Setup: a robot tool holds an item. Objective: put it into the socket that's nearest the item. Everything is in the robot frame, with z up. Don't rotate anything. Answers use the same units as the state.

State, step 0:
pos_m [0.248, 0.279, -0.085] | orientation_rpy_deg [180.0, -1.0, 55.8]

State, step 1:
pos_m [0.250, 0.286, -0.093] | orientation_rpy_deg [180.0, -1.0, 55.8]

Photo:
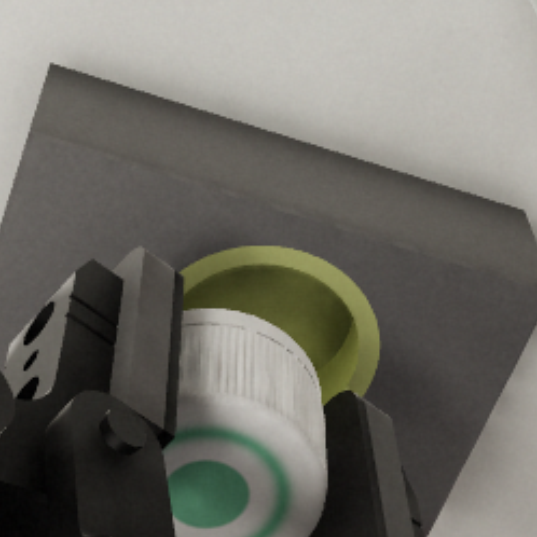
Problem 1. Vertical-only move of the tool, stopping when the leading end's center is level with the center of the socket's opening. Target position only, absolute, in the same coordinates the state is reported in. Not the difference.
[0.250, 0.286, -0.128]

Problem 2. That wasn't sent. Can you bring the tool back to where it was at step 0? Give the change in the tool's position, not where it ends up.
[-0.002, -0.007, 0.008]

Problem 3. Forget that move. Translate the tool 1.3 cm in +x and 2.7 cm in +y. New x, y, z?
[0.263, 0.313, -0.093]
